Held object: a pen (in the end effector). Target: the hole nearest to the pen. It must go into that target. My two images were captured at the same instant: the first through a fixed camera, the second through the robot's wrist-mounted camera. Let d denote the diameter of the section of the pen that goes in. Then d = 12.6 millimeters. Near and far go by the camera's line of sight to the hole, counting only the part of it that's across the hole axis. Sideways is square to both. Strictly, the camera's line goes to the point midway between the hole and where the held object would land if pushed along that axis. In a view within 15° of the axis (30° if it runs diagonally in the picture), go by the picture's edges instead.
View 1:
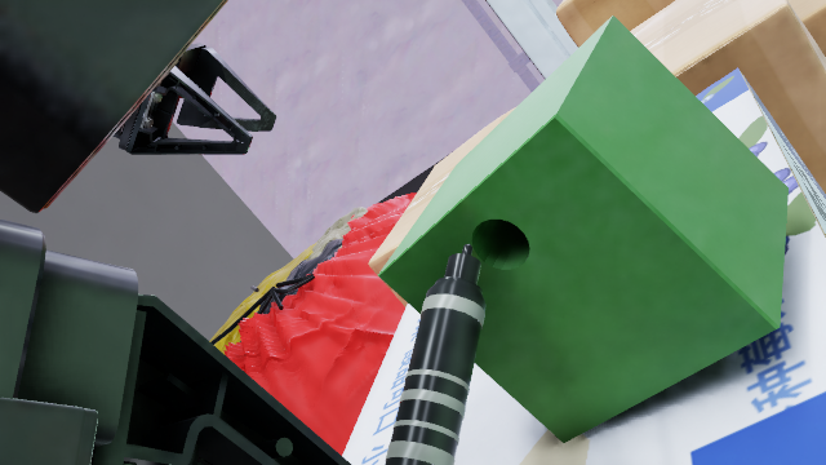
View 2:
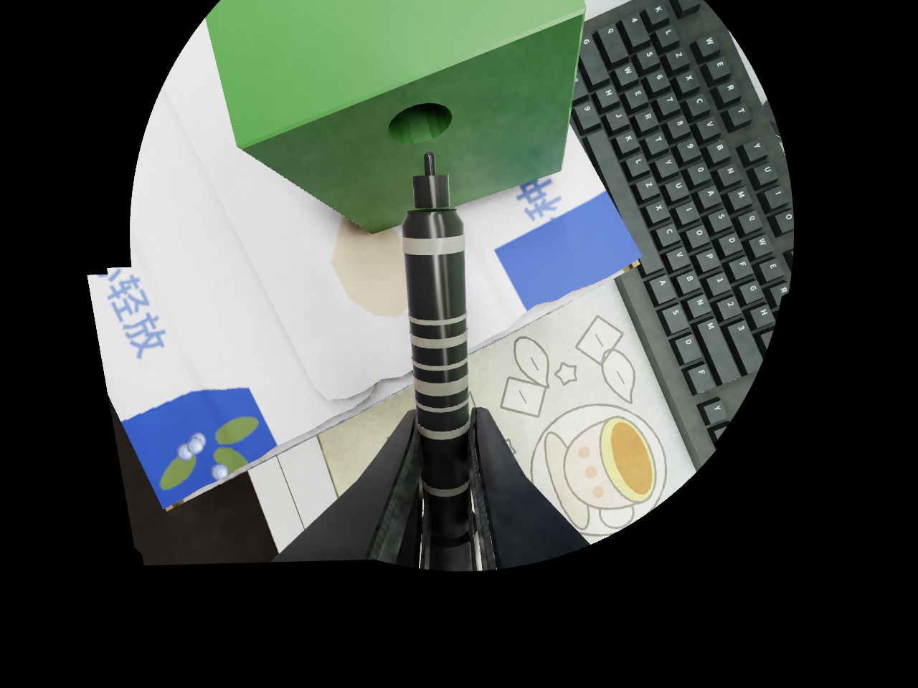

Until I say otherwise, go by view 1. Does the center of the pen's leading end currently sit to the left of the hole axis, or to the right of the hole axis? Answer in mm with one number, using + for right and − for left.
-6.0
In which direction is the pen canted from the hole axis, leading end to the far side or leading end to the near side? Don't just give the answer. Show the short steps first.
If it were straight, the pen would be seen about 39° from end-on
It's seen about 62° from end-on
Its tail end leans 62 - 39 = 23° to the far side, so its leading end points to the near side
Answer: Near side
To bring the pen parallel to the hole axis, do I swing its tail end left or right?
Left
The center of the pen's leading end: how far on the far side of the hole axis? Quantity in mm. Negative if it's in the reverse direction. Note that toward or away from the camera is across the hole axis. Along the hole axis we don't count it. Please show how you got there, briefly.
View 1: leading end at (468, 244), hole at (500, 244)
View 2: leading end at (429, 151), hole at (420, 124)
Let g be the gap along the axis, d the offset away from view 1's camera, and s the offset to the right in view 1
s ≈ -6.0 mm
In view 1 it looks 3.1 mm out along the axis: 0.61 g + 0.79 d + 0.02 s = 3.1
In view 2 it looks 4.6 mm out along the axis: 0.86 g + 0.21 d + 0.46 s = 4.6
Solving: g = 9.3 mm, d = -3.1 mm
Answer: -3.1
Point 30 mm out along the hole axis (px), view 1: (455, 327)
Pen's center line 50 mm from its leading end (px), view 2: (441, 390)
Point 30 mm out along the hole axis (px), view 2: (457, 266)
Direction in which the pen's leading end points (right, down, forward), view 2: [-0.03, -0.93, -0.36]
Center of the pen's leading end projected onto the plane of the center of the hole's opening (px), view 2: (416, 104)
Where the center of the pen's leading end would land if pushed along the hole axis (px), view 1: (482, 221)
